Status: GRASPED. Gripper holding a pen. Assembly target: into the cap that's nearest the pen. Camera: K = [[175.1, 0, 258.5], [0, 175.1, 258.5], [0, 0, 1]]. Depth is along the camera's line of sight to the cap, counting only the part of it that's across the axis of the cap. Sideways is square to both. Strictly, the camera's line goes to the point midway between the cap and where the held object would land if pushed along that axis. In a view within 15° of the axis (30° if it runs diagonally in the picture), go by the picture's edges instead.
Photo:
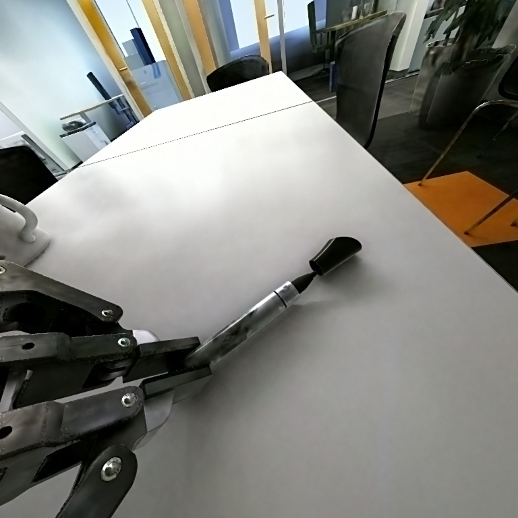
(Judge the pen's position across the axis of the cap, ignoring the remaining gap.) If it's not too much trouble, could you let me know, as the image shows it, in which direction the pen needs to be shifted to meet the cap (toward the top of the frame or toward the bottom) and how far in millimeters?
Toward the top of the frame, 2.4 mm
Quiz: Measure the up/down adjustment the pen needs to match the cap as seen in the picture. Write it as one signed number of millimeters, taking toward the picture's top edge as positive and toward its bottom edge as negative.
+2.4 mm
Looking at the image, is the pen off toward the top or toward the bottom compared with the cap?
It's off toward the bottom of the image.
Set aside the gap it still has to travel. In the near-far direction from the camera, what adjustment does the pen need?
Move it farther from the camera.
